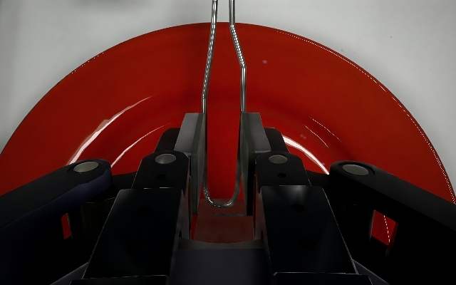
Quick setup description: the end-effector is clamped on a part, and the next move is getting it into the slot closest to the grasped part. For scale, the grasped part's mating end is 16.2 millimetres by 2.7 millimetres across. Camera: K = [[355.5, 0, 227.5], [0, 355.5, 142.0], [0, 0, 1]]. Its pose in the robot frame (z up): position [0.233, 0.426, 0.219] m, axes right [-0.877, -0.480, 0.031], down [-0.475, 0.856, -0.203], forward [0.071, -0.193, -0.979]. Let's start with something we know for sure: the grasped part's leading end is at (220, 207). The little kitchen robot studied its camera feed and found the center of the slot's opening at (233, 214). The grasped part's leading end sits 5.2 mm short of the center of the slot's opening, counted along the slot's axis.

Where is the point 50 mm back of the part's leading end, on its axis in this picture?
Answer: (223, 84)
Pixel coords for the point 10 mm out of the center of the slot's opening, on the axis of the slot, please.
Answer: (233, 192)
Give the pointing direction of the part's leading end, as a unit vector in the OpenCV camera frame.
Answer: [-0.03, 0.96, 0.26]
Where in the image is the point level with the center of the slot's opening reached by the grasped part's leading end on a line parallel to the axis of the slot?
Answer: (219, 220)
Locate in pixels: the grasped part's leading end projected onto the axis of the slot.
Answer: (233, 203)
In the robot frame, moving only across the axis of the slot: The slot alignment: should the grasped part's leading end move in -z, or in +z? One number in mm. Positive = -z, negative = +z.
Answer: 7.3
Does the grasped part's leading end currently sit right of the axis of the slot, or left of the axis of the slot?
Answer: Left
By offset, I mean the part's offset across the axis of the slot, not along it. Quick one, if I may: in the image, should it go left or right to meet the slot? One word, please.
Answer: right
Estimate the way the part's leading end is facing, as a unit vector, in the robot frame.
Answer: [-0.41, 0.79, -0.45]
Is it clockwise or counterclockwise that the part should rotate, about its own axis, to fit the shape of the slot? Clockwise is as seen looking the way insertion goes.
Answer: Counterclockwise
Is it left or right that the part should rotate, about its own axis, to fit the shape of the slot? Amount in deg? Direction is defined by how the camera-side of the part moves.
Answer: Right, 16°
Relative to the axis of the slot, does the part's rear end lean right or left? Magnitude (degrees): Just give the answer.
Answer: 0°
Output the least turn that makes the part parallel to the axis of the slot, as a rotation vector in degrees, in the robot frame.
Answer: [9, 5, 0]
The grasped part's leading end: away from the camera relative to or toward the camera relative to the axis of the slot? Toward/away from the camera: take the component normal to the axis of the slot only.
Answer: Toward
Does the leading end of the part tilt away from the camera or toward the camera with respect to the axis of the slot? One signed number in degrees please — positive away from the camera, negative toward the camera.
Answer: 10
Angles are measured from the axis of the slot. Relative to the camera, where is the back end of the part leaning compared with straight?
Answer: Toward the camera
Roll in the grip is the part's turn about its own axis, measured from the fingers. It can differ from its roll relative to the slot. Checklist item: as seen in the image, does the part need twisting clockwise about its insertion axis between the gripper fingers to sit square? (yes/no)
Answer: No
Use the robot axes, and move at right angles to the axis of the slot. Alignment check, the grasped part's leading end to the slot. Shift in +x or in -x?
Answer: -x
